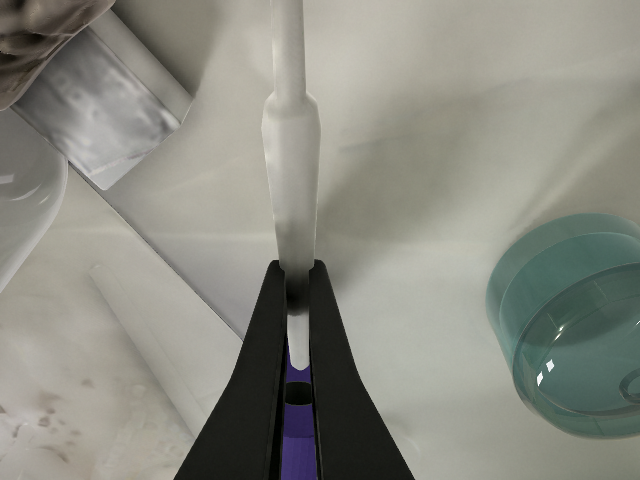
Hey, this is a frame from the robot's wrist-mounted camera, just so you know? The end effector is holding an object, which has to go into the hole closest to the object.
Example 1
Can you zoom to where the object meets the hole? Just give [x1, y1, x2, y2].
[180, 240, 400, 460]
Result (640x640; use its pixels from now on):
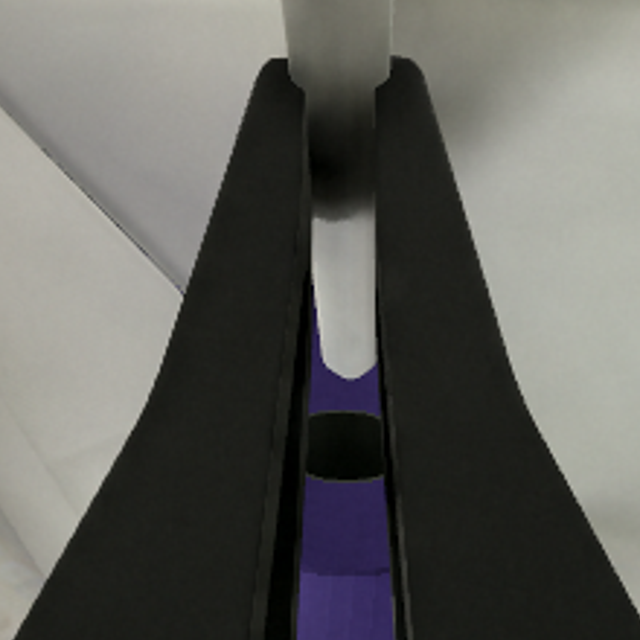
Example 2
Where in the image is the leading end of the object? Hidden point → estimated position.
[351, 367]
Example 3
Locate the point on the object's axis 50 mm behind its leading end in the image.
[340, 76]
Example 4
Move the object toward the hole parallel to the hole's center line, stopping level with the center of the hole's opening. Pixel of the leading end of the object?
[343, 458]
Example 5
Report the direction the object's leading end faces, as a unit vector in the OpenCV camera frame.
[-0.01, 0.62, 0.79]
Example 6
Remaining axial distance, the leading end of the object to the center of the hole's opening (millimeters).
12.6 mm
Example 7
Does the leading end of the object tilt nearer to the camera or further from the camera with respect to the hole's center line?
Further
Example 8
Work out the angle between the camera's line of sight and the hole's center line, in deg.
44°
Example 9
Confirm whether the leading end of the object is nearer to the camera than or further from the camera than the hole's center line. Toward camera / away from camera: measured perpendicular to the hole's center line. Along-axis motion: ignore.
Nearer
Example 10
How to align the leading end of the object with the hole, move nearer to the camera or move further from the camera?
Further
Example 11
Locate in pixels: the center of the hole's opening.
[344, 445]
